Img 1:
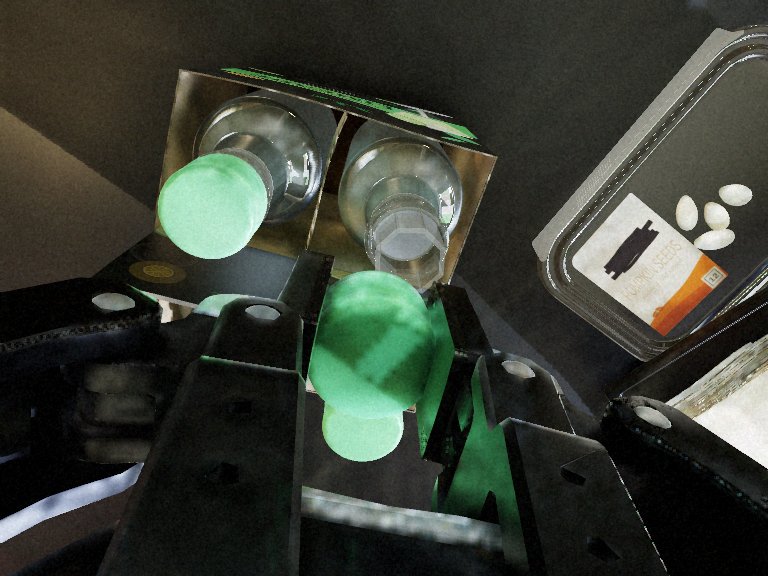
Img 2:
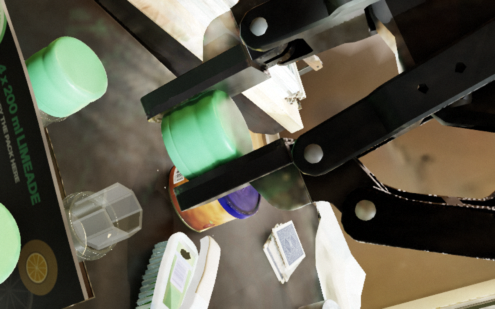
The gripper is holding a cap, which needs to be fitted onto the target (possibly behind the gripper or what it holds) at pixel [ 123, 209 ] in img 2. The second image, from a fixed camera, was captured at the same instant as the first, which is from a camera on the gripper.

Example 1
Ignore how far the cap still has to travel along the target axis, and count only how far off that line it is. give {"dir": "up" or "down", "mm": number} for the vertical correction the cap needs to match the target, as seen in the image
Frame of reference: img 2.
{"dir": "down", "mm": 10.1}
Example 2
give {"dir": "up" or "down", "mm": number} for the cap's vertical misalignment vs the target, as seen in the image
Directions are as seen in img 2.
{"dir": "up", "mm": 10.1}
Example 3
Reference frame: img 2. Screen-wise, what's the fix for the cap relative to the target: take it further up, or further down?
Take it further down on the screen.
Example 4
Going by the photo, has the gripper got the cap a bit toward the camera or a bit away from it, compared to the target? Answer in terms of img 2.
A bit toward the camera, 2.5 mm.
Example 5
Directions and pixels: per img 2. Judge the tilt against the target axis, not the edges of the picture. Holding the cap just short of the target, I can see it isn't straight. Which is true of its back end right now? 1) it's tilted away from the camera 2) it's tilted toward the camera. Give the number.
1
